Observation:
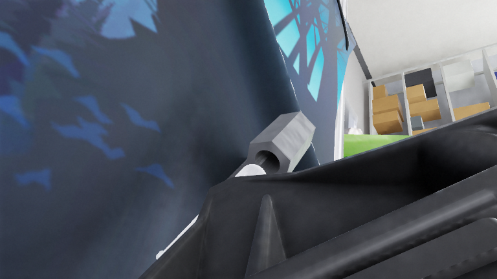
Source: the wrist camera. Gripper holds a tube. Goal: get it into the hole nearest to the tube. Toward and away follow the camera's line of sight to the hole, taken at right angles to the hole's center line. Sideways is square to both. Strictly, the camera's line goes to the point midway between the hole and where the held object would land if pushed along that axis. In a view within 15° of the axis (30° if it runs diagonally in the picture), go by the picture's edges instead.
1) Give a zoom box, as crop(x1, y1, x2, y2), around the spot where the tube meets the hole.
crop(200, 110, 300, 210)
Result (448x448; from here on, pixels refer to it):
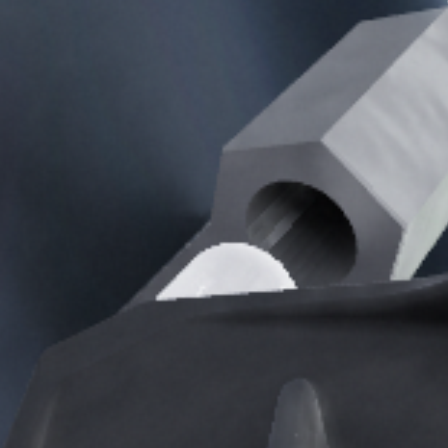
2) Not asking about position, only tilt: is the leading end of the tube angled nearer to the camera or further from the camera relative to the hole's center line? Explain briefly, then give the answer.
If it were straight, the tube would be seen about 43° from end-on
It's seen about 58° from end-on
Its back end leans 58 - 43 = 15° further from the camera, so its leading end points nearer to the camera
Final answer: Nearer
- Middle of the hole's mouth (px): (300, 235)
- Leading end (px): (269, 269)
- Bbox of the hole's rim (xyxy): [246, 180, 356, 287]
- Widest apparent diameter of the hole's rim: 124 px
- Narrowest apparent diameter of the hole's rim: 93 px
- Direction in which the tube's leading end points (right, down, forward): [0.59, -0.57, 0.58]
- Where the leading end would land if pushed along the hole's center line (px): (304, 229)
